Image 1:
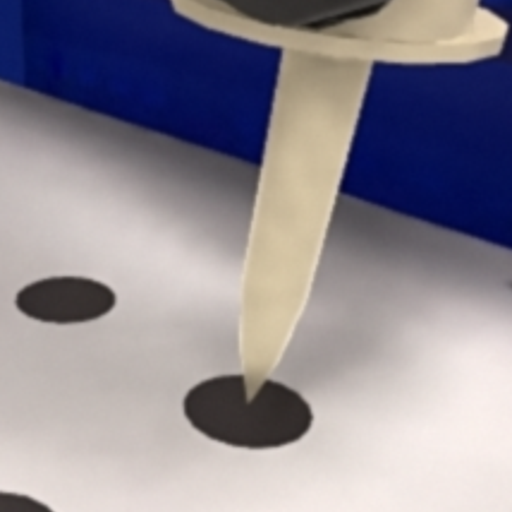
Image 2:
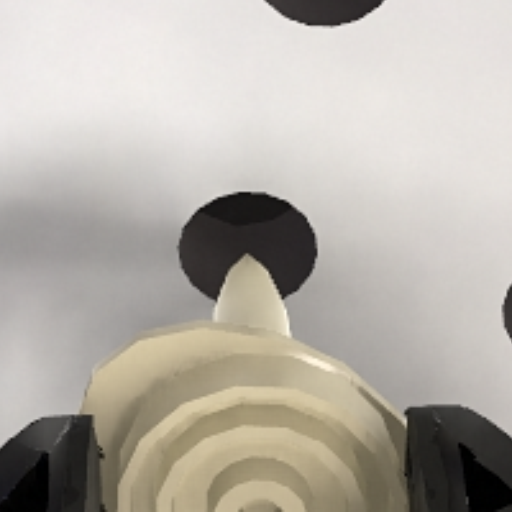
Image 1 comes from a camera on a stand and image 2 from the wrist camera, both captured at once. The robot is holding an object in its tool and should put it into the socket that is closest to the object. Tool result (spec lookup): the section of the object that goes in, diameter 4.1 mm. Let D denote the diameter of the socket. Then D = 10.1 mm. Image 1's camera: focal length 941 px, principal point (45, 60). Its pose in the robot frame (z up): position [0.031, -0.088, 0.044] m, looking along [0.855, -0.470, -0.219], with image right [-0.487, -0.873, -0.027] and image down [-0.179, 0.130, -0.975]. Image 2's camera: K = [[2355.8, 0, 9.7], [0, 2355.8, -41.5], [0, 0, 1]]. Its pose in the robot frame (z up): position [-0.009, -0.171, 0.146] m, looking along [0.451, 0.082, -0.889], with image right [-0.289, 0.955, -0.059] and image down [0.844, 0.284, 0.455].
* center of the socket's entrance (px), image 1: (247, 409)
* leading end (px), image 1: (248, 404)
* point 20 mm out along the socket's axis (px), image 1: (252, 173)
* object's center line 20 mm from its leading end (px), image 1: (299, 181)
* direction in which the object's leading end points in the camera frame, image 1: [-0.12, 0.94, 0.33]
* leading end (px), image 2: (246, 253)
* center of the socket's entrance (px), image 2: (247, 250)
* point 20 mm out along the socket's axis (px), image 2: (257, 420)
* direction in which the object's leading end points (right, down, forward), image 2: [0.08, -0.28, 0.96]
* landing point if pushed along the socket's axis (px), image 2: (246, 249)
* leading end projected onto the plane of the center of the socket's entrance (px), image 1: (247, 409)

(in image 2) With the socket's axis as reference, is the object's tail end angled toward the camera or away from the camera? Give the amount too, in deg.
toward, 11 degrees

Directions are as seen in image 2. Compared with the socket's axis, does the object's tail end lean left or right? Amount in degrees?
0 degrees

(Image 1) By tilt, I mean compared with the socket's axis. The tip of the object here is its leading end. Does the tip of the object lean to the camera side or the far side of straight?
It leans to the far side, by 5°.

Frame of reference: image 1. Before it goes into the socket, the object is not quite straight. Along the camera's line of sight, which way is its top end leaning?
Toward the camera
